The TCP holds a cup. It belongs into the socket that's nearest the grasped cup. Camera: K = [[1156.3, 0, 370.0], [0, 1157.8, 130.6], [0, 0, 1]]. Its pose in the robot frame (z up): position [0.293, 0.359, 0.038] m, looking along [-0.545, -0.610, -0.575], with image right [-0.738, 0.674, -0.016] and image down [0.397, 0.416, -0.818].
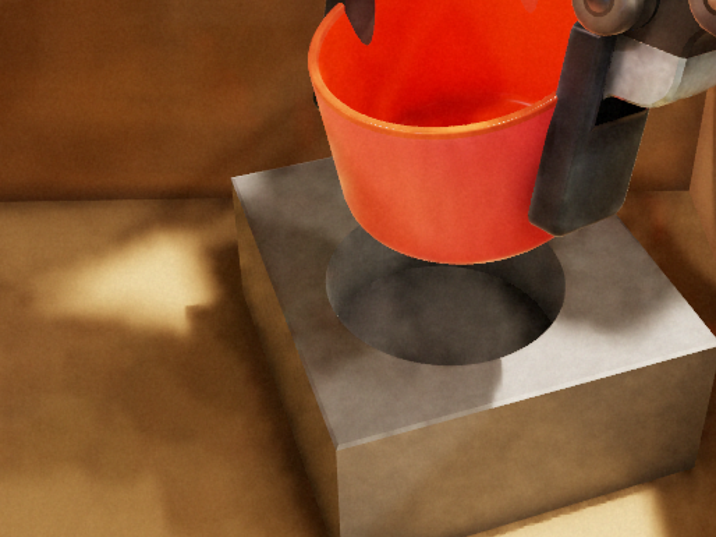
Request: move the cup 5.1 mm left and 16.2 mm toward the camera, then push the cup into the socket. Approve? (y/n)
No. That move goes the wrong way. Swing the cup's back end 7.7° right and 5.7° away from the camera, pivoting on its bottom. Shift the cup 5.1 mm left and 16.2 mm away from the camera. Then push it straight in.
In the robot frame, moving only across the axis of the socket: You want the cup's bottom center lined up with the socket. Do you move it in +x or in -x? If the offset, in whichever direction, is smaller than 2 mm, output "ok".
-x
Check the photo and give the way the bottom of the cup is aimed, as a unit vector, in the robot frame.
[-0.16, 0.03, -0.99]
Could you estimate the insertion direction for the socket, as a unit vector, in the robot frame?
[0.00, 0.00, -1.00]
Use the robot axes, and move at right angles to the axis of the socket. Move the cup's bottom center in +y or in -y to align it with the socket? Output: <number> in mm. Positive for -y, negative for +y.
14.7
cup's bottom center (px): [472, 179]
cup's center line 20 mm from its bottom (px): [461, 101]
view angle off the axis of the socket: 47.7°
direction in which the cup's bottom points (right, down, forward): [0.16, 0.75, 0.64]
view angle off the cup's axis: 47.3°
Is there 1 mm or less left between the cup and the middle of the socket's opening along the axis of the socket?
no
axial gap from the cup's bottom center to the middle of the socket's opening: 41.3 mm
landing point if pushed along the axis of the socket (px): [465, 328]
